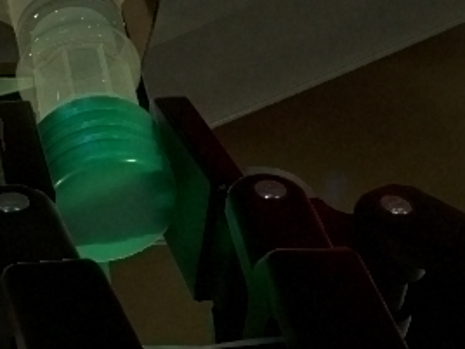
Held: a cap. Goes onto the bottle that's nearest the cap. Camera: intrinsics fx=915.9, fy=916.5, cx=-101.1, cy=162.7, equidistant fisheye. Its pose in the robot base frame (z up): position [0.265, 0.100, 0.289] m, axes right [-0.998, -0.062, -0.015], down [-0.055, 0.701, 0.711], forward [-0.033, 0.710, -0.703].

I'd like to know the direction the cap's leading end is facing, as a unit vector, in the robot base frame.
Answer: [0.00, 0.08, -1.00]

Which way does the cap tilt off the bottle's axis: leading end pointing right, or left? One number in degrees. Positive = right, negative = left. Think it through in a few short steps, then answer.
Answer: Leading end at (93, 149)
10 mm back along its center line: (101, 185)
If it were straight, that would be at (100, 188)
The difference has a component of 1.7 px right
At about 5.63 px/mm, that's 1.7 / 5.63 = 0.3 mm
Its tail end leans asin(0.3 / 10) = 2° that way, so its leading end points left
=> -2

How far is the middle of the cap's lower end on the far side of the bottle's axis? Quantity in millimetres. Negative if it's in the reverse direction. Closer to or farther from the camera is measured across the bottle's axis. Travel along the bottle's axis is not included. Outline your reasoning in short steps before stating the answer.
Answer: Leading end at (93, 149), bottle at (90, 130)
Gap along the axis ≈ 4.7 mm
Pushed straight on, it lands at (89, 131)
Its miss has a component of 0.9 px away from the camera
Scale that way ≈ 3.81 px/mm
Offset = 0.9 / 3.81 = 0.2 mm
=> +0.2

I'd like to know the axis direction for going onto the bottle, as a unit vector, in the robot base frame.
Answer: [0.00, 0.00, -1.00]

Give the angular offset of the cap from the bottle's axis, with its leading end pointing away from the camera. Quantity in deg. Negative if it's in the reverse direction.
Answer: +5

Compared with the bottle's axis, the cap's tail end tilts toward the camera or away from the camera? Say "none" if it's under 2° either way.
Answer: Toward
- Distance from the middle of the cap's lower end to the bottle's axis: 0.3 mm
